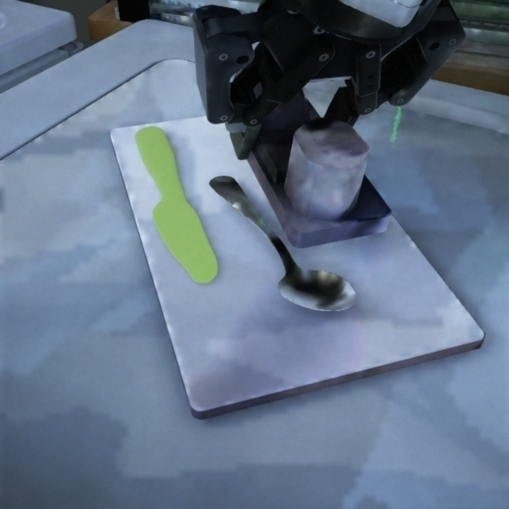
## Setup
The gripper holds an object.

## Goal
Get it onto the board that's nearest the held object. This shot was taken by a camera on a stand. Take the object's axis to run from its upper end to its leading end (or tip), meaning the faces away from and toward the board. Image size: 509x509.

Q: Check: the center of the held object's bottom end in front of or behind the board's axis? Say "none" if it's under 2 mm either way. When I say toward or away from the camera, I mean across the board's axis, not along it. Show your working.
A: Leading end at [295, 163], board at [263, 211]
Gap along the axis ≈ 32.6 mm
Pushed straight on, it lands at [292, 207]
Its miss has a component of 5.5 px away from the viewer
Scale that way ≈ 0.91 px/mm
Offset = 5.5 / 0.91 = 6.0 mm
=> behind
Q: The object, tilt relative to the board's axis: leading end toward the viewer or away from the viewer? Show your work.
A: Leading end at [295, 163]
30 mm back along its center line: [303, 121]
If it were straight, that would be at [298, 118]
The difference has a component of 1.6 px toward the viewer
At about 0.82 px/mm, that's 1.6 / 0.82 = 2.0 mm
Its upper end leans asin(2.0 / 30) = 4° that way, so its leading end points away from the viewer
=> away
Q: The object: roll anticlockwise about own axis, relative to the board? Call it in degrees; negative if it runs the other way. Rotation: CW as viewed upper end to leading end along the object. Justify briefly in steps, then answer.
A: Across its leading end, its midline runs from [249, 168] to [338, 158]
Matched to the board, that would run from [249, 167] to [339, 159]
So it's rolled about 1° anticlockwise
=> 1
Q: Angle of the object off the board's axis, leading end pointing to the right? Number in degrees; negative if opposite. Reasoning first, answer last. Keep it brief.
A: Leading end at [295, 163]
30 mm back along its center line: [303, 121]
If it were straight, that would be at [298, 118]
The difference has a component of 5.7 px to the right
At about 1.73 px/mm, that's 5.7 / 1.73 = 3.3 mm
Its upper end leans asin(3.3 / 30) = 6° that way, so its leading end points to the left
=> -6
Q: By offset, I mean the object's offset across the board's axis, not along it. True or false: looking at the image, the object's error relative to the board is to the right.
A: True
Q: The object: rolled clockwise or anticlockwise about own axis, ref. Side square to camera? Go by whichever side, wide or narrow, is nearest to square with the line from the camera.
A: anticlockwise
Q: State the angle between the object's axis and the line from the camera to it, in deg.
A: 55
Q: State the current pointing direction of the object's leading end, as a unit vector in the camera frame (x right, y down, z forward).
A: [-0.12, 0.72, 0.68]
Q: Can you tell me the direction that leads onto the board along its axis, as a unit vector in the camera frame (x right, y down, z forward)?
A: [-0.01, 0.77, 0.64]
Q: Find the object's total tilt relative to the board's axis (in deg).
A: 7
